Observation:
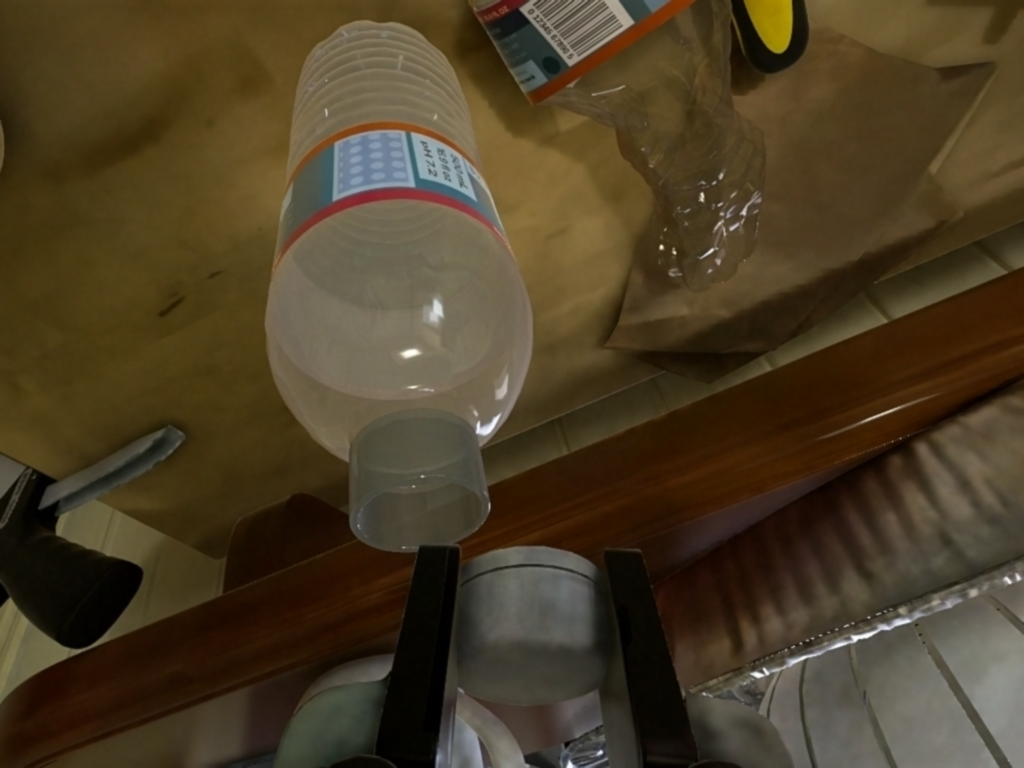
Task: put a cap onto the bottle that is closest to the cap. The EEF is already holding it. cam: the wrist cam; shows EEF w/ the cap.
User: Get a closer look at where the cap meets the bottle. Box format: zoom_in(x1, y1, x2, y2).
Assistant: zoom_in(270, 230, 800, 760)
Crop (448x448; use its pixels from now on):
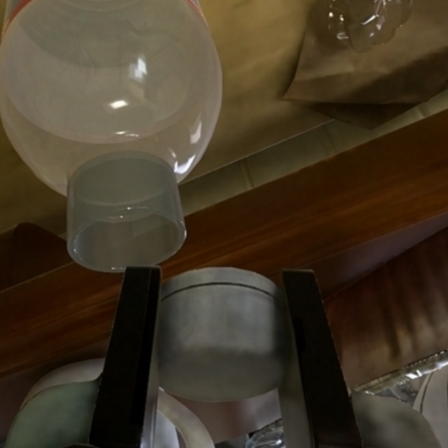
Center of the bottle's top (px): (128, 243)
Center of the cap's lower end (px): (218, 301)
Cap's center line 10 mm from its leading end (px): (219, 349)
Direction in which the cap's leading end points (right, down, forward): [-0.01, -0.67, 0.75]
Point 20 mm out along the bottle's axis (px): (136, 332)
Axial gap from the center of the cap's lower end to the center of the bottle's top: 1.56 cm
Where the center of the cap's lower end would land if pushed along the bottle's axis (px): (204, 237)
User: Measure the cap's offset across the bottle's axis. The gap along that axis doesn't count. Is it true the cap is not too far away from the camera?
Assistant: No
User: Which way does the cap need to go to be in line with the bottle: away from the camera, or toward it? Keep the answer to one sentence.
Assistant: It needs to go toward the camera.
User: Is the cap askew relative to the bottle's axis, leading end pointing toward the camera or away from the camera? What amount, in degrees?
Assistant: Away, 5°
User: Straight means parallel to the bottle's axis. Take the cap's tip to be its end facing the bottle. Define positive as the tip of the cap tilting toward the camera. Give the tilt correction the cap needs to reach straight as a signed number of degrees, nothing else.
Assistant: 5
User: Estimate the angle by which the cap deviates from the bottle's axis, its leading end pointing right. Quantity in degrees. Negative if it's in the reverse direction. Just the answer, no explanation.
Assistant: +10
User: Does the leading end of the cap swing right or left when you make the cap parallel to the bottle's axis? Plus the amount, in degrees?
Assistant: Left, 10°
